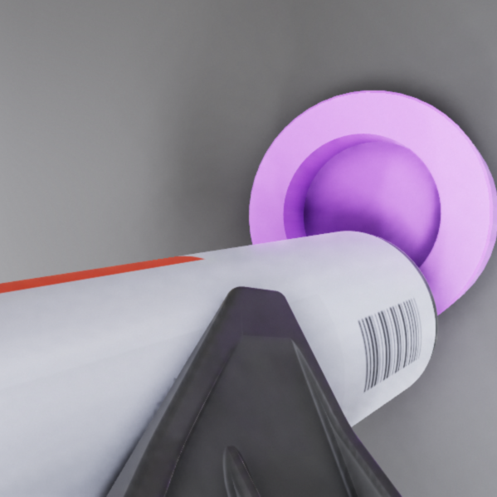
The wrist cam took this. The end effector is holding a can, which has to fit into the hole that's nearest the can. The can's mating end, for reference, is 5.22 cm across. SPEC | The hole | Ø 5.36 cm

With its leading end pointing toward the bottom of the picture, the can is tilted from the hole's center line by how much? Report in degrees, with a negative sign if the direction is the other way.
-2

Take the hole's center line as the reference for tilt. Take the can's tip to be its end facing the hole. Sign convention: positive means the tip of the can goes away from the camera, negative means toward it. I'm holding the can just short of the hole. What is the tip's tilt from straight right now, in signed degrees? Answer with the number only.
-13

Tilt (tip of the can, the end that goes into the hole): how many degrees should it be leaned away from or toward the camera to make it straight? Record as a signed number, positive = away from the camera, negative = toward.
13°

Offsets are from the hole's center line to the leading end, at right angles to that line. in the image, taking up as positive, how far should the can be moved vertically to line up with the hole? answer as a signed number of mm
+31.6 mm
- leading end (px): (357, 312)
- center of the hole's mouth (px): (355, 213)
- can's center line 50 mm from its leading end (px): (254, 352)
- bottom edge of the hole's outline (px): (371, 292)
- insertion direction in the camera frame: [0.51, 0.00, 0.86]
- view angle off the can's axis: 32 deg
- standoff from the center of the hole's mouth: 10.5 mm
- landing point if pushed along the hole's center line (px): (367, 308)
